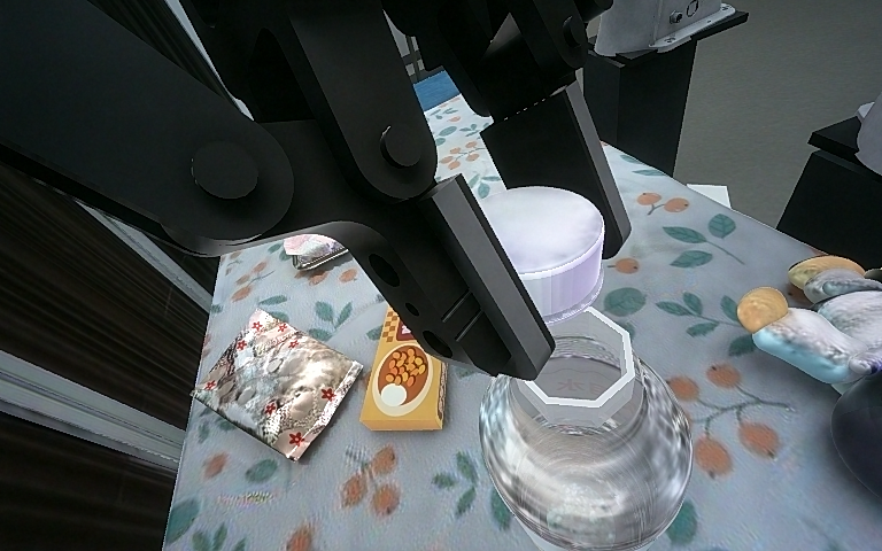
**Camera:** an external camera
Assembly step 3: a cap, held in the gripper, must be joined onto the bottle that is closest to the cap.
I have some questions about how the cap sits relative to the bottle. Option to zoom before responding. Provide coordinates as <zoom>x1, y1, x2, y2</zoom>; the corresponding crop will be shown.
<zoom>340, 120, 680, 460</zoom>
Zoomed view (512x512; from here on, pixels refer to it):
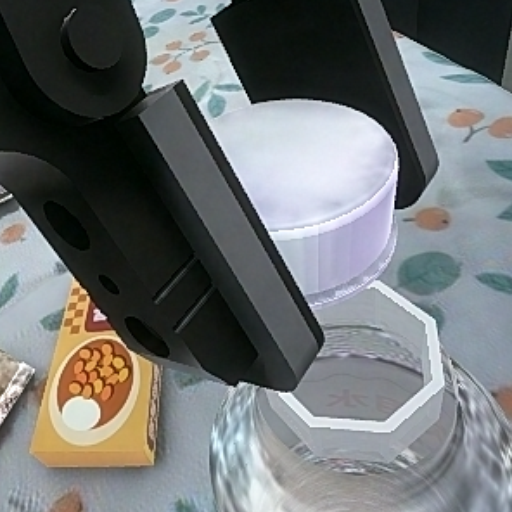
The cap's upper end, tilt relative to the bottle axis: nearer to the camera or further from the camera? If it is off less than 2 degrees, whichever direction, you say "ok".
further
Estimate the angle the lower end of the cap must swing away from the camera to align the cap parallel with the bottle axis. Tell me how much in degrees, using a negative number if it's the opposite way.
5
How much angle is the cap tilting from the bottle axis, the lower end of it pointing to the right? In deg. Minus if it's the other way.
-4
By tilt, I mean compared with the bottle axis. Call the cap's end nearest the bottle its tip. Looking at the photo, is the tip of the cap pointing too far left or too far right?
It's pointing too far left.
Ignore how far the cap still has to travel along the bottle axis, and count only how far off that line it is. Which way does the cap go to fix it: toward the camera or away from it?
Toward the camera, 13.0 mm.
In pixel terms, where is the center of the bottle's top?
x=346, y=347
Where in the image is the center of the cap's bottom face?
x=280, y=231
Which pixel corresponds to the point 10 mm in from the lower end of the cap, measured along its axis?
x=275, y=177
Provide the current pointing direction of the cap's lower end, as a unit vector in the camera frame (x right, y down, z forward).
[0.22, 0.73, 0.65]
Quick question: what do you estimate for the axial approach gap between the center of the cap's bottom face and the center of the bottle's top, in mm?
12.3 mm
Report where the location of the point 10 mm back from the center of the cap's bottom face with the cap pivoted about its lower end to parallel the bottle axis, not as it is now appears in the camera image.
x=270, y=182
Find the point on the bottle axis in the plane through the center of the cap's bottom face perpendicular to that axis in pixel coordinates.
x=342, y=298
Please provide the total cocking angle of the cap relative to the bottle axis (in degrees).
6 degrees
